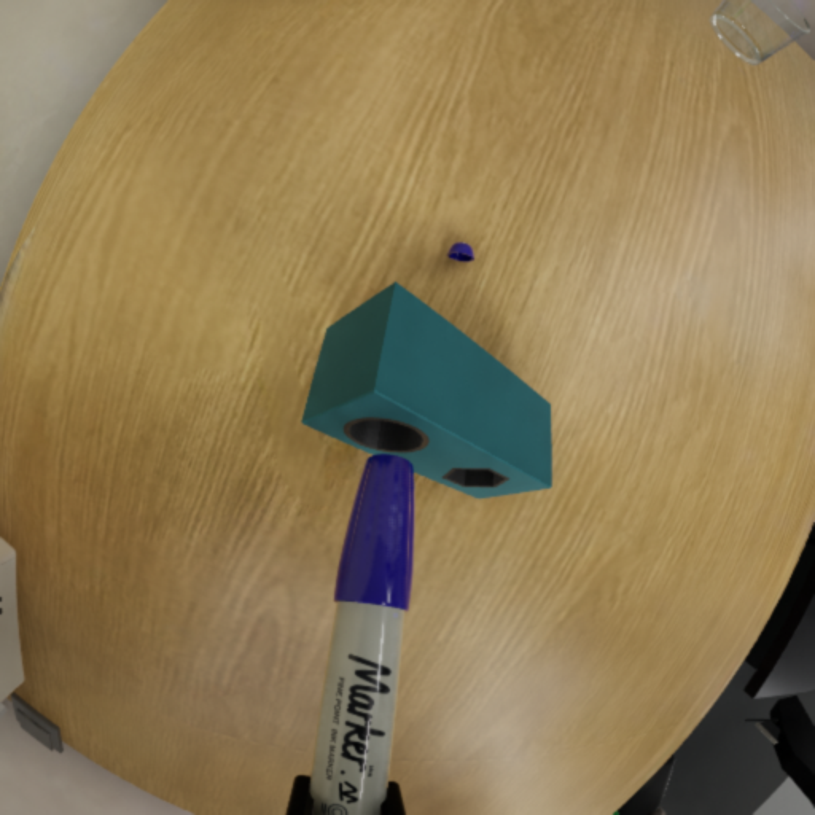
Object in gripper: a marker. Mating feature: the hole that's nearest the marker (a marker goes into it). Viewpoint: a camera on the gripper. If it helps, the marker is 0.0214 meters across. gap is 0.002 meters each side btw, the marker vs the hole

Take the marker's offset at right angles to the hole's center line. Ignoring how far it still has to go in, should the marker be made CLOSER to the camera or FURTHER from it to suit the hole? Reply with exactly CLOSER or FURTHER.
FURTHER
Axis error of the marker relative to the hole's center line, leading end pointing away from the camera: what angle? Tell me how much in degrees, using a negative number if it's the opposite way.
+7
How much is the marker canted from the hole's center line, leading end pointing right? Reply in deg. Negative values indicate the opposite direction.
-1
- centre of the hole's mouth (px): (385, 436)
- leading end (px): (389, 464)
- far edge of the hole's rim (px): (384, 449)
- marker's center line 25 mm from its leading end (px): (379, 541)
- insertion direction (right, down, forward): [0.13, -0.89, 0.45]
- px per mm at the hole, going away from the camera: 1.1
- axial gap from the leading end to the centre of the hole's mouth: 12 mm
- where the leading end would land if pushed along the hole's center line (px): (394, 431)
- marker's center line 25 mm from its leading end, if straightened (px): (377, 543)
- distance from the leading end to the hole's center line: 6 mm
